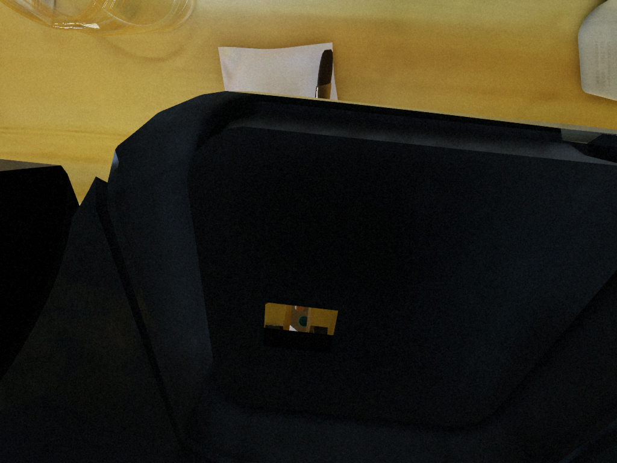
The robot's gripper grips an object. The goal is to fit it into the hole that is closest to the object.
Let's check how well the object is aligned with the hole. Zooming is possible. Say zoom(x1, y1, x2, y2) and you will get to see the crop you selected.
zoom(240, 280, 340, 380)
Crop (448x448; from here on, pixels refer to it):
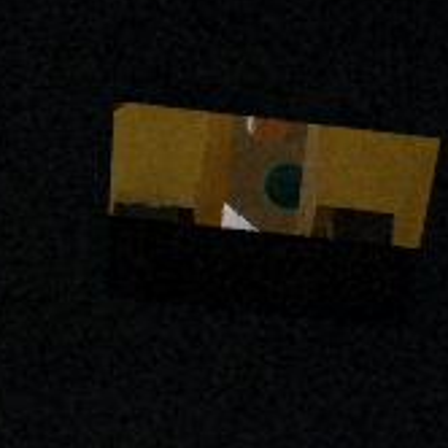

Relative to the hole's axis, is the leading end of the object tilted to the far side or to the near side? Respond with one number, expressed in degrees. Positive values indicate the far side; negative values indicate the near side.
6

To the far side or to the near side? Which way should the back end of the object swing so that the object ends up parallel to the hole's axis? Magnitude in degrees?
far side, 6 degrees

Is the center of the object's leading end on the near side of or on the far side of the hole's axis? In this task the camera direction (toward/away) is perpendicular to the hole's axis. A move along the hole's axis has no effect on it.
far side

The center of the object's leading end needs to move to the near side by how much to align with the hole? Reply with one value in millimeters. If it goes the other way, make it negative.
2
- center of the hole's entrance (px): (289,185)
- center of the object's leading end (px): (267,125)
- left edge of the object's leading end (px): (246,123)
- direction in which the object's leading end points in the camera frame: [-0.08, 0.68, 0.73]
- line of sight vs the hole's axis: 30 degrees
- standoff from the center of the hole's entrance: 14 mm
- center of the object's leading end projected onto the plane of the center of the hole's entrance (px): (261,172)
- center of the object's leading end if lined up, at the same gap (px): (295,139)
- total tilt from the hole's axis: 6 degrees
